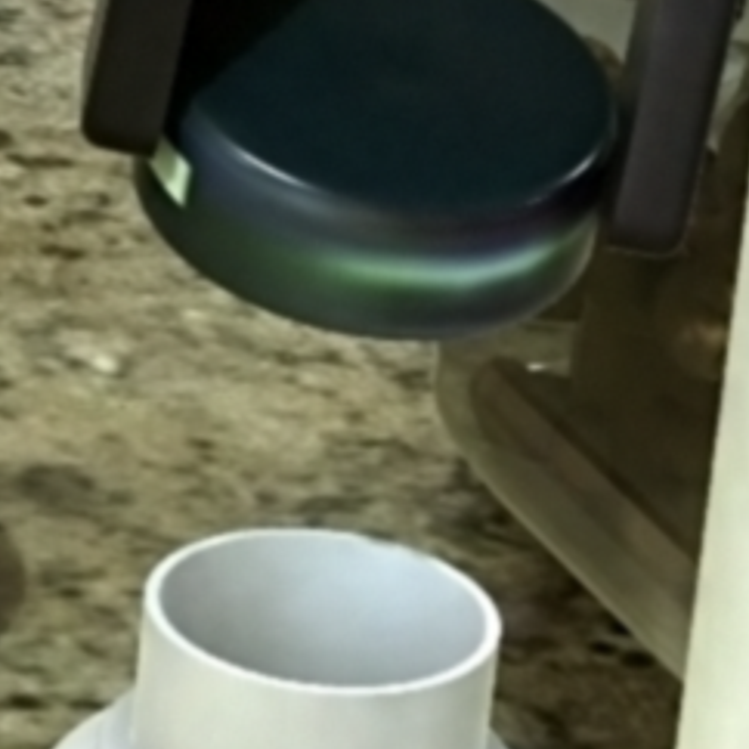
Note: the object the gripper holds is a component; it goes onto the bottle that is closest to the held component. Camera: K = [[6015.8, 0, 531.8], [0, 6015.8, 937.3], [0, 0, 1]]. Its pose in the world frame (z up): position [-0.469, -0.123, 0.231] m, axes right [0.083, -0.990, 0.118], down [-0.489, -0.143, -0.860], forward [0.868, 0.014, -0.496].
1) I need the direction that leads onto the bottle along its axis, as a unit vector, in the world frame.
[0.00, 0.00, -1.00]
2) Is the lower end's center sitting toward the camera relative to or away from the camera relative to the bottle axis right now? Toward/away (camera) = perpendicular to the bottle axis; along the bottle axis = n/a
away
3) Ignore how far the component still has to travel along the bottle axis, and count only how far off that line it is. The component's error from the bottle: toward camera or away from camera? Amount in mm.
Away from camera, 3 mm.
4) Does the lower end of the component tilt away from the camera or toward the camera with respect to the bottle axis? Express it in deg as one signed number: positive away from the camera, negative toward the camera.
13
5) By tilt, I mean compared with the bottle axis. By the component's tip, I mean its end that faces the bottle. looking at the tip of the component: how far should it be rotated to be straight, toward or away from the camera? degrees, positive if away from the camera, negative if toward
-13°
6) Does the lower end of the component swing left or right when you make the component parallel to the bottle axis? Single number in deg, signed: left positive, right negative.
-4
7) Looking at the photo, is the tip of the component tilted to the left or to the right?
To the left.
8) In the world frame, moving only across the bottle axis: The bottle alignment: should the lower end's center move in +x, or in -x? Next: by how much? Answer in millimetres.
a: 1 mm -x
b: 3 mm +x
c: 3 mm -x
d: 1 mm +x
c
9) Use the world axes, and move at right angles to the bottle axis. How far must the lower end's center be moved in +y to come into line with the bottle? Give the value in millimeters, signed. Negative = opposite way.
-1
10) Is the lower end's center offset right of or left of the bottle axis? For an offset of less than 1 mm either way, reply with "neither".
neither
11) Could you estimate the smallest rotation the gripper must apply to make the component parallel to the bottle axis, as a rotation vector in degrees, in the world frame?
[-5, 13, 0]
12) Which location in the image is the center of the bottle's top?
[323, 609]
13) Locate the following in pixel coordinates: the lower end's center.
[362, 197]
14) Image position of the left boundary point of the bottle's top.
[143, 588]
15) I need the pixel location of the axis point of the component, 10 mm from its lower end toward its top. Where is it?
[382, 102]
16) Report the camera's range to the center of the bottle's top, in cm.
53.3 cm
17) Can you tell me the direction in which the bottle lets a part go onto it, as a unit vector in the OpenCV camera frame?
[-0.12, 0.86, 0.50]
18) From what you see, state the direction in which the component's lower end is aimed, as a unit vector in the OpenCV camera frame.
[-0.19, 0.72, 0.67]
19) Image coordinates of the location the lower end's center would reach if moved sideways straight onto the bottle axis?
[368, 212]
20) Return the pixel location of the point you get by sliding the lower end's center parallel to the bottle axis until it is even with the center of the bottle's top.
[318, 592]
